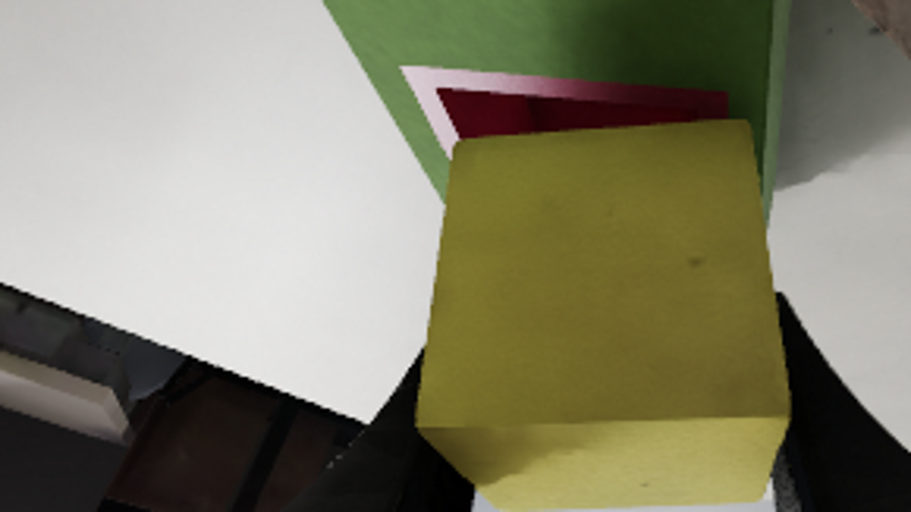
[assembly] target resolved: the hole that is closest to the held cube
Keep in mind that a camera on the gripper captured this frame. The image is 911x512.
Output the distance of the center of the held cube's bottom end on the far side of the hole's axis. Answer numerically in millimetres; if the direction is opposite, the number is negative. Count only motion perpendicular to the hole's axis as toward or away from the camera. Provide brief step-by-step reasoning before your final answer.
Leading end at [611, 213], hole at [583, 180]
Gap along the axis ≈ 11.6 mm
Pushed straight in, it lands at [623, 173]
Its miss has a component of 18.0 px nearer to the camera
Scale that way ≈ 2.26 px/mm
Offset = 18.0 / 2.26 = 8.0 mm
=> -8.0
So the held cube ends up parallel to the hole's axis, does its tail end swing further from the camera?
Yes
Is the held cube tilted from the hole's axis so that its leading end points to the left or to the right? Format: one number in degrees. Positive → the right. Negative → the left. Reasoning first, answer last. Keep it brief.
Leading end at [611, 213]
50 mm back along its center line: [614, 421]
If it were straight, that would be at [553, 418]
The difference has a component of 58.1 px to the right
At about 5.01 px/mm, that's 58.1 / 5.01 = 11.6 mm
Its tail end leans asin(11.6 / 50) = 13° that way, so its leading end points to the left
=> -13
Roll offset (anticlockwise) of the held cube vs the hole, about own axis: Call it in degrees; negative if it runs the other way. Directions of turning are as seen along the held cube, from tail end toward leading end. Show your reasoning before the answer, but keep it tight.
Across its leading end, its midline runs from [486, 221] to [741, 205]
Matched to the hole, that would run from [487, 224] to [741, 202]
So it's rolled about 2° clockwise
=> -2
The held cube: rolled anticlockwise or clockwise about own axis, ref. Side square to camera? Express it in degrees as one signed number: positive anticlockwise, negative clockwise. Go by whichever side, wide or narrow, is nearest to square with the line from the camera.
+5
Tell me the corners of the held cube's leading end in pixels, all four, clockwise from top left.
[451, 139], [750, 116], [734, 270], [512, 283]
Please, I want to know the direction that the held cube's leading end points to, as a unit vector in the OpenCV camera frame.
[0.00, -0.85, 0.53]
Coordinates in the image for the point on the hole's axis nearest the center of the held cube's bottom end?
[570, 219]
